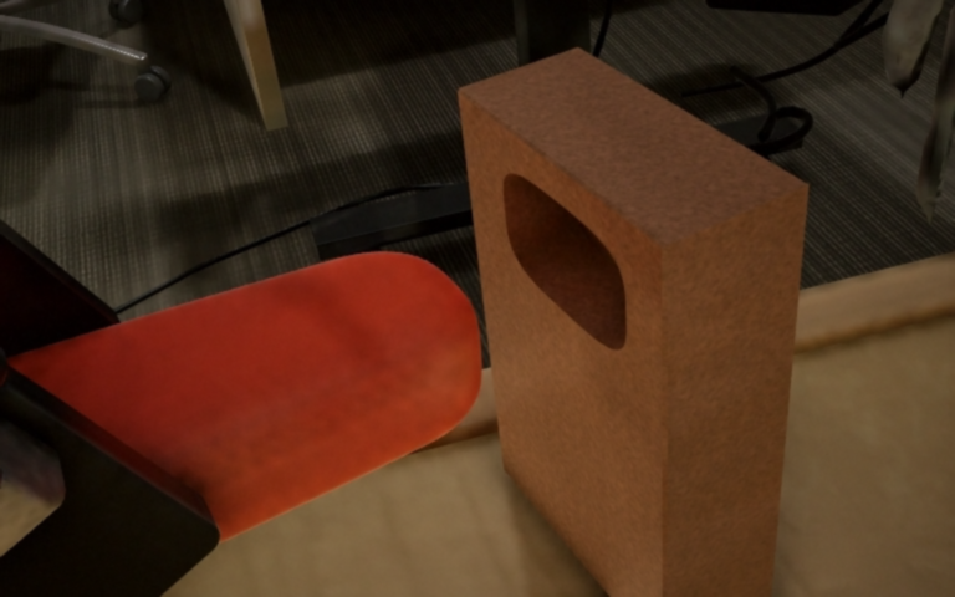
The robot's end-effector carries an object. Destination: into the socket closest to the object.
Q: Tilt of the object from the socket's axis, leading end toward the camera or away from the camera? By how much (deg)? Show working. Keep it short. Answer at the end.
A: If it were straight, the object would be seen about 71° from end-on
It's seen about 70° from end-on
Its back end leans 71 - 70 = 1° toward the camera, so its leading end points away from the camera
Answer: 1 deg away
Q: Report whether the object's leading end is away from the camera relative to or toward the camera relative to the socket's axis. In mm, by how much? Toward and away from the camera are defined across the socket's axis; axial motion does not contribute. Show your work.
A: Leading end at (463, 316), socket at (561, 259)
Gap along the axis ≈ 18.3 mm
Pushed straight in, it lands at (563, 274)
Its miss has a component of 3.5 px away from the camera
Scale that way ≈ 2.59 px/mm
Offset = 3.5 / 2.59 = 1.4 mm
Answer: 1.4 mm away
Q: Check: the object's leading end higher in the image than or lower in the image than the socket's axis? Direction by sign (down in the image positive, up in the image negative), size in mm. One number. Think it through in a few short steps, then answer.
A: Leading end at (463, 316), socket at (561, 259)
Gap along the axis ≈ 18.3 mm
Pushed straight in, it lands at (563, 274)
Its miss has a component of 15.0 px down in the image
Scale that way ≈ 6.3 px/mm
Offset = 15.0 / 6.3 = 2.4 mm
Answer: 2.4
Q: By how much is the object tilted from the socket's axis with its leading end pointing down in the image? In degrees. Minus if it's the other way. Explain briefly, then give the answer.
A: Leading end at (463, 316)
30 mm back along its center line: (280, 384)
If it were straight, that would be at (282, 393)
The difference has a component of 8.6 px up in the image
At about 6.91 px/mm, that's 8.6 / 6.91 = 1.2 mm
Its back end leans asin(1.2 / 30) = 2° that way, so its leading end points down in the image
Answer: 2
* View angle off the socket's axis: 66 deg
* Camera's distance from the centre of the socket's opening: 17.9 cm
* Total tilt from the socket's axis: 3 deg
